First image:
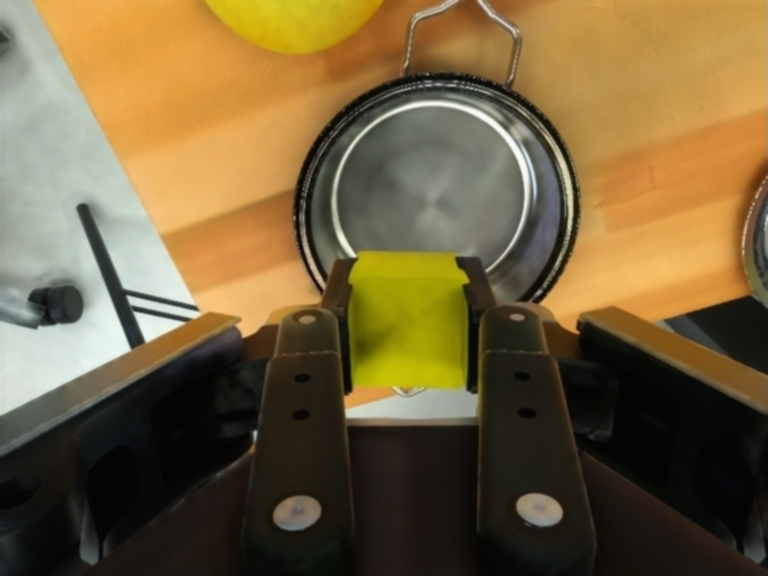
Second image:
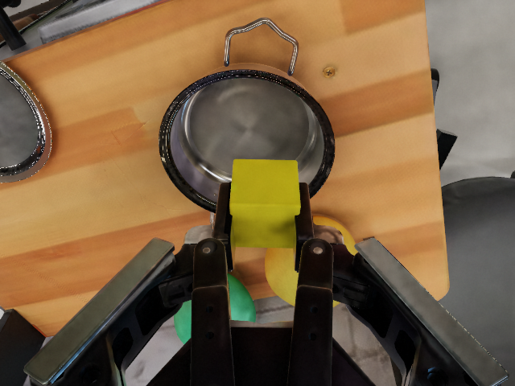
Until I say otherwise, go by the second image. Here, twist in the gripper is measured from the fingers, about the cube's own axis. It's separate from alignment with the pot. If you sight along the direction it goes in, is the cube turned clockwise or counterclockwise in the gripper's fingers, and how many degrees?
Clockwise, 2 degrees
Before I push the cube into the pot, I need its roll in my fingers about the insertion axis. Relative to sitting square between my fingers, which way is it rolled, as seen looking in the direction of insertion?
Clockwise
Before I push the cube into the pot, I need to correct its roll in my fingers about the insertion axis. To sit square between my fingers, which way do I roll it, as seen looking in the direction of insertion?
Counterclockwise
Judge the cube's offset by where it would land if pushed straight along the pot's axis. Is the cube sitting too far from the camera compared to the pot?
No
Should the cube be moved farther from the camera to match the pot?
Yes
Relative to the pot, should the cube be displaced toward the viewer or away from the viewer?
Away from the viewer
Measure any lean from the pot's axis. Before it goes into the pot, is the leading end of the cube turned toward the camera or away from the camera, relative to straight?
toward
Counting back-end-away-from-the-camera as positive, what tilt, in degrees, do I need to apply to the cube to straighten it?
-7 degrees
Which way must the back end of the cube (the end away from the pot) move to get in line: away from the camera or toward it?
Toward it
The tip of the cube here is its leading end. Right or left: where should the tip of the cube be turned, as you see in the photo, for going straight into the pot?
right
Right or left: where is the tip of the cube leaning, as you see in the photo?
left
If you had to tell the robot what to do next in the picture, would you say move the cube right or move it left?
I'd say move it left.
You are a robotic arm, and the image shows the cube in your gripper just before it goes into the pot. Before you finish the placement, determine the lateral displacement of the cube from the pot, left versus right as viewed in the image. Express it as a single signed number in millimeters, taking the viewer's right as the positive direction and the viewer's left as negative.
+10.6 mm
